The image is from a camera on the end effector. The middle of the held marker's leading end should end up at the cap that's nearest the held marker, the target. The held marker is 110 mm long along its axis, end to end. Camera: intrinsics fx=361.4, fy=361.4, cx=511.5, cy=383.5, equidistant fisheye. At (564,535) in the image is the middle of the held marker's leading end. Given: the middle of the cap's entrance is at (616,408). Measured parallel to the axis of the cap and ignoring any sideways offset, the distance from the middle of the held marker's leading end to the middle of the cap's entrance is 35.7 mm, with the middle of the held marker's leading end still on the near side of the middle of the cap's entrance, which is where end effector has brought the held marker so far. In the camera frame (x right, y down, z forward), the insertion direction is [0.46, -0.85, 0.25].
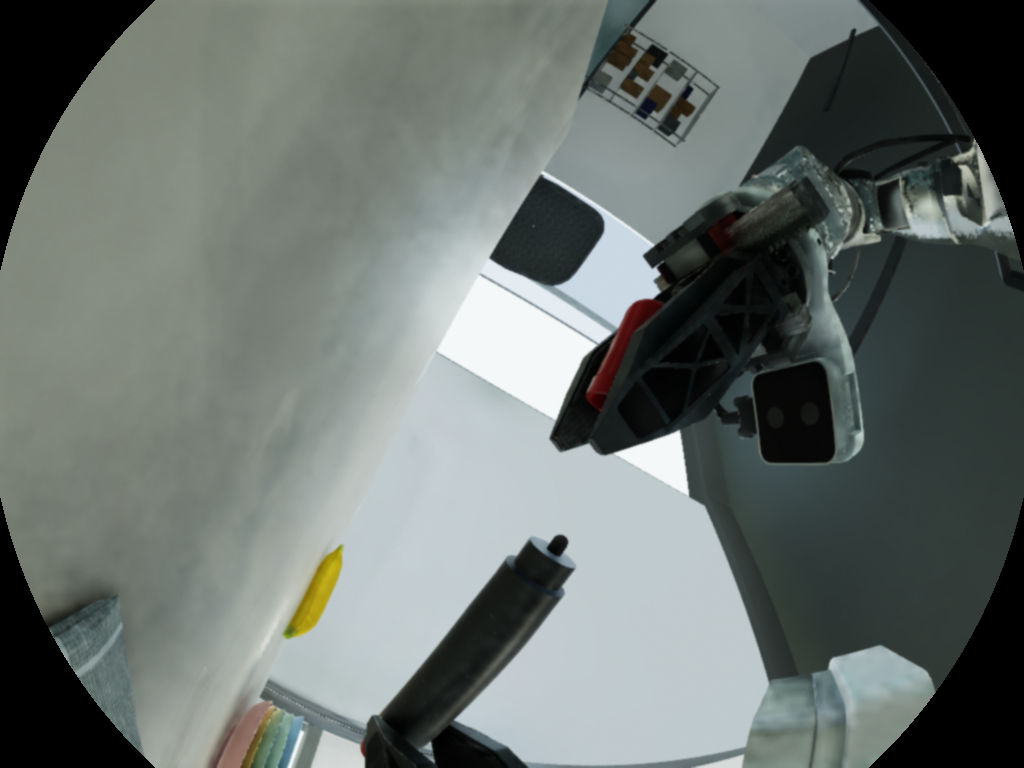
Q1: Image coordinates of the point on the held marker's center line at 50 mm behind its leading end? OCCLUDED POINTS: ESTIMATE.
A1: (461,667)
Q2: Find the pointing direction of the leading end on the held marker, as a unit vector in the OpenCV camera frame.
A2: [0.54, -0.83, 0.10]
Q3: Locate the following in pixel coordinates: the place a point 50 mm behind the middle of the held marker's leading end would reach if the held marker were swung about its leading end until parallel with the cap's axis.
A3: (474,688)
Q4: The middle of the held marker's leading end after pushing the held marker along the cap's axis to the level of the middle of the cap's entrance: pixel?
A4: (623,411)
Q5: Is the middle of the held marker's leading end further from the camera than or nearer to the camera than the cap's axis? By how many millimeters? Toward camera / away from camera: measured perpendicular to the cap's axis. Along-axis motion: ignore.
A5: 0 mm
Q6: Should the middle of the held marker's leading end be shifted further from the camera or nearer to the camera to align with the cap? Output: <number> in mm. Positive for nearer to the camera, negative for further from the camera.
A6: 0
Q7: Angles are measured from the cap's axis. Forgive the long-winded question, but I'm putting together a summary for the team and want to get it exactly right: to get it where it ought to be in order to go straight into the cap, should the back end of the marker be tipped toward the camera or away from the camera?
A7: Toward
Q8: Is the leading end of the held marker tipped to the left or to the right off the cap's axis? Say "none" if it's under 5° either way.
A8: right
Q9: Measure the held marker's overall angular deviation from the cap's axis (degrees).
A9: 10°
